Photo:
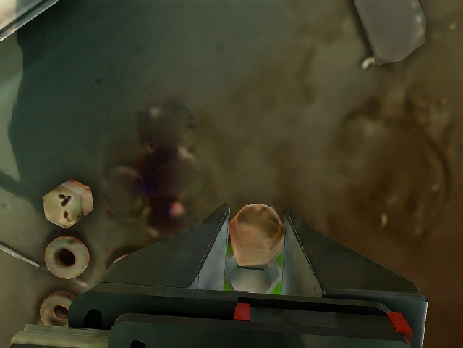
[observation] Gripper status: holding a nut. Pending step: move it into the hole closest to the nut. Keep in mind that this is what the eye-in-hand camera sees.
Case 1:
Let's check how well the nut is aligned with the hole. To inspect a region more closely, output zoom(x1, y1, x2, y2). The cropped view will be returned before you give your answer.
zoom(160, 170, 320, 330)
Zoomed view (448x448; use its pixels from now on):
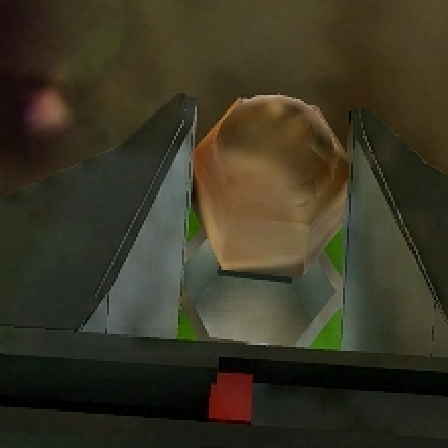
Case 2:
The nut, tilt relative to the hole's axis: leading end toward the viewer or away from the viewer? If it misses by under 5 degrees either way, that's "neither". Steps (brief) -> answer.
If it were straight, the nut would be seen about 38° from end-on
It's seen about 31° from end-on
Its rear end leans 38 - 31 = 7° toward the viewer, so its leading end points away from the viewer
Answer: Away
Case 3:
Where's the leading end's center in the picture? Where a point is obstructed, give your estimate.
[266, 219]
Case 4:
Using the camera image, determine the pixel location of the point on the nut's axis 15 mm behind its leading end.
[274, 154]
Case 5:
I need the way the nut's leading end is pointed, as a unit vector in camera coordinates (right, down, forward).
[-0.02, 0.63, 0.78]
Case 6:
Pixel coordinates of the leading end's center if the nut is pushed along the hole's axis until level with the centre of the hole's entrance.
[258, 283]
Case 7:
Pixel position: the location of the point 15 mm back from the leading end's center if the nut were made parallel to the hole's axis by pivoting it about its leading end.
[277, 141]
